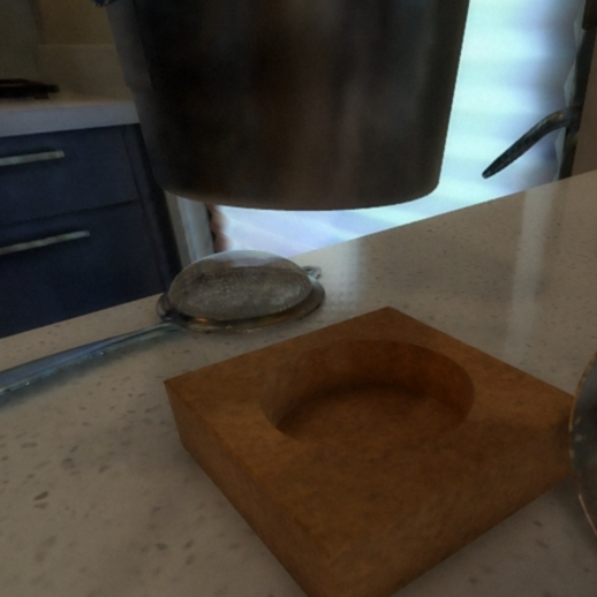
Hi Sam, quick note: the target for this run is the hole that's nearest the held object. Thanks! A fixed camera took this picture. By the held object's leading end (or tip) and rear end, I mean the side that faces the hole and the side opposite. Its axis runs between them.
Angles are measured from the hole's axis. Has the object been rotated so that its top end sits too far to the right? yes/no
yes
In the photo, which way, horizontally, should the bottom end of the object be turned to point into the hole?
Right
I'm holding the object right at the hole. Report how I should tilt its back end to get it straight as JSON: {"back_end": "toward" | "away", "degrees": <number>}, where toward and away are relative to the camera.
{"back_end": "toward", "degrees": 2}
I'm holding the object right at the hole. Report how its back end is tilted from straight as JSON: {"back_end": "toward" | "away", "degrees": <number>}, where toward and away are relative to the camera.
{"back_end": "away", "degrees": 2}
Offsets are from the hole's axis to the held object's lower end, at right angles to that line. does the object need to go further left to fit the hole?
no
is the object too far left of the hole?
yes
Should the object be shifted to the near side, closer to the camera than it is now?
No
